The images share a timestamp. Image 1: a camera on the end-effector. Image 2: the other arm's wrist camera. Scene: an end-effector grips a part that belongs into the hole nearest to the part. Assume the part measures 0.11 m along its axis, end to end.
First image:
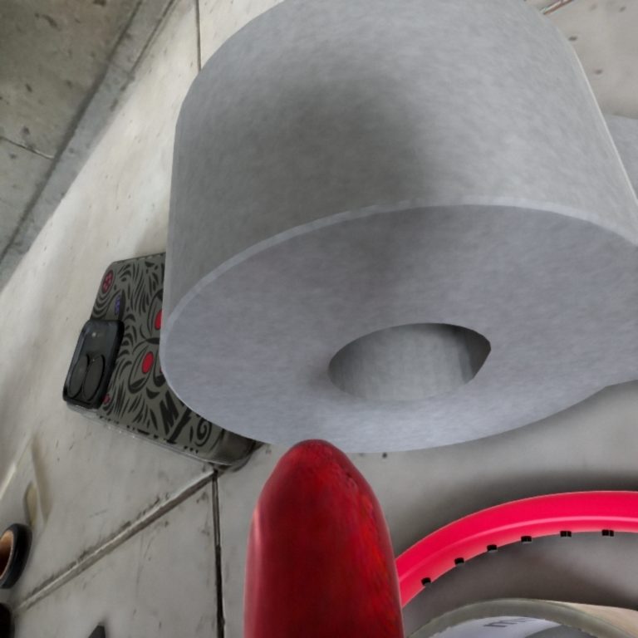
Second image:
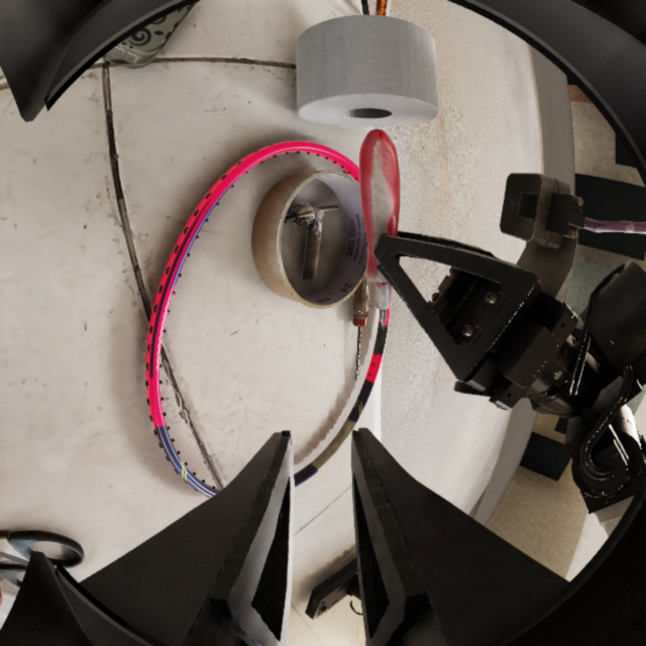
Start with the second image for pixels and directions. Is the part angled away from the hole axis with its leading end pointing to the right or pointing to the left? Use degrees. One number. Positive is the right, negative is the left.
-3
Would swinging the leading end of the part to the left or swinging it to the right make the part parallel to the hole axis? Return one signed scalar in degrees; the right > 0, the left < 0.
+3
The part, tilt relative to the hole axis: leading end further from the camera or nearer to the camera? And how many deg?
nearer, 1°
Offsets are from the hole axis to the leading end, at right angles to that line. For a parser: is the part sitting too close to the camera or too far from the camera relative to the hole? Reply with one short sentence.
It is too close to the camera.
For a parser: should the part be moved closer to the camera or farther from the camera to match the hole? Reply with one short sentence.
It should be moved farther from the camera.
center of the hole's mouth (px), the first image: (409,365)
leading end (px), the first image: (312,445)
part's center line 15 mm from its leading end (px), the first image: (319,549)
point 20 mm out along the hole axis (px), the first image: (428,490)
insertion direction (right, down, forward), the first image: [-0.06, -0.85, 0.53]
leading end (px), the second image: (376,129)
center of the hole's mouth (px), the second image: (368,113)
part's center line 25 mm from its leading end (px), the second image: (379,177)
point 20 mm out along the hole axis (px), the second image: (369,147)
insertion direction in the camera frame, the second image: [-0.03, -0.92, -0.39]
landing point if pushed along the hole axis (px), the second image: (375,107)
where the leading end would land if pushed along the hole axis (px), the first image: (307,371)
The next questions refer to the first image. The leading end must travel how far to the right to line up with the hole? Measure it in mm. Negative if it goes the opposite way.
+16.0
